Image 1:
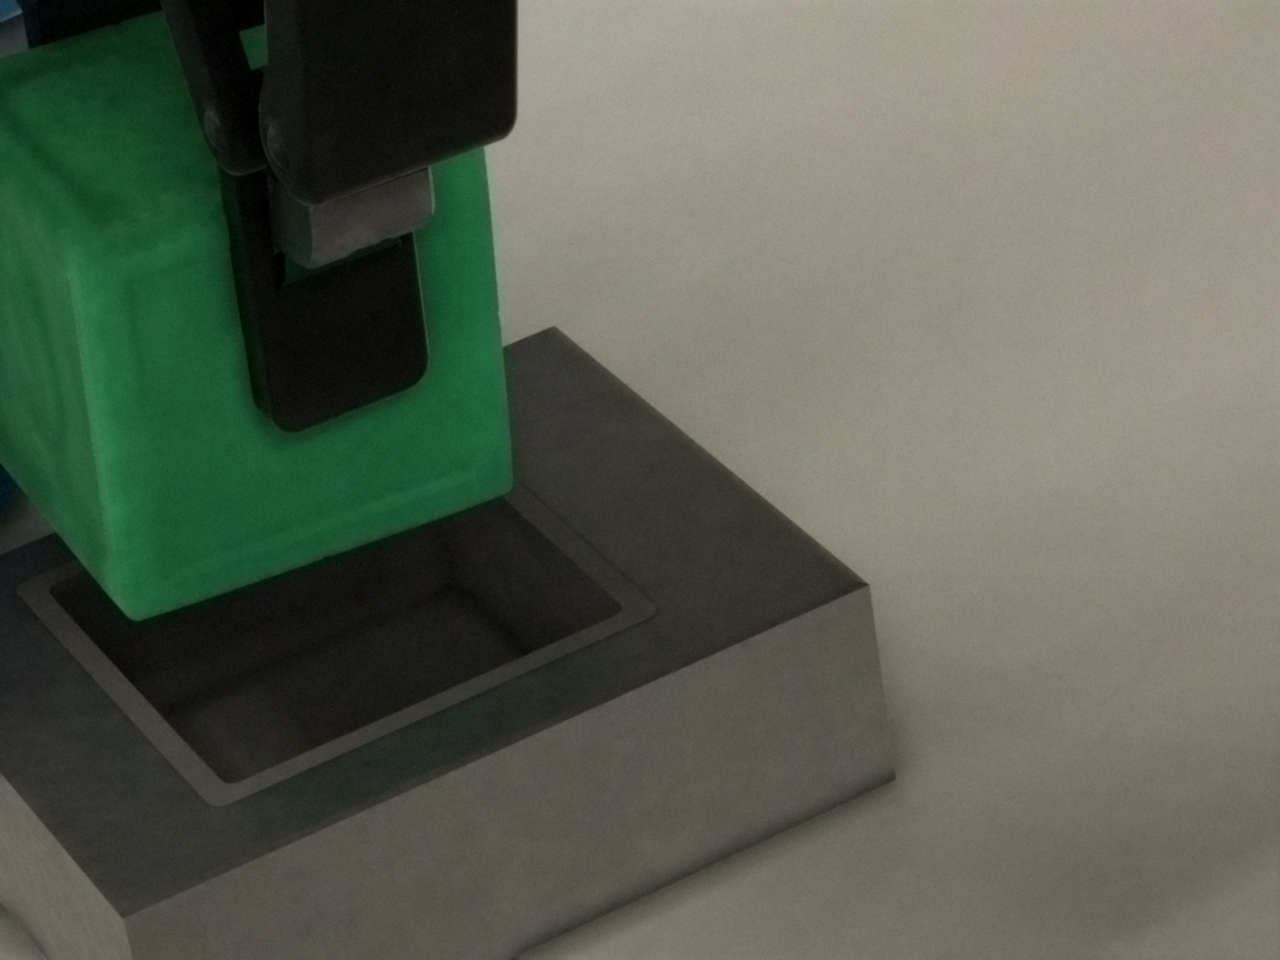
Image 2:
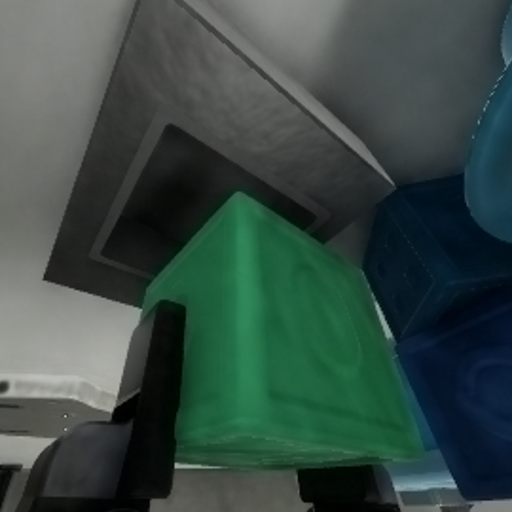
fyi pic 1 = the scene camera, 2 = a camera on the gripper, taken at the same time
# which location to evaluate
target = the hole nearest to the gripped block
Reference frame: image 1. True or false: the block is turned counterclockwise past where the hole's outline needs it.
False
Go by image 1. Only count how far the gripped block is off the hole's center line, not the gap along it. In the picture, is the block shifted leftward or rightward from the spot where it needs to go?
It's shifted leftward.
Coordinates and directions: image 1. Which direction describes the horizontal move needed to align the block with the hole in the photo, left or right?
Right
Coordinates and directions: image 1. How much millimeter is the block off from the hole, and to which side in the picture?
7.6 mm to the left
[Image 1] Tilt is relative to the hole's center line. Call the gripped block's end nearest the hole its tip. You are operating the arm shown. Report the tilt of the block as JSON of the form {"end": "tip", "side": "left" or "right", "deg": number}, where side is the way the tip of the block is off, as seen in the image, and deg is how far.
{"end": "tip", "side": "left", "deg": 4}
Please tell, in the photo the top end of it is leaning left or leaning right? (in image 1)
right
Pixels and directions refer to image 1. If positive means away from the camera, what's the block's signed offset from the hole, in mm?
+15.4 mm
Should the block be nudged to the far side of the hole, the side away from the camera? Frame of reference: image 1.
No
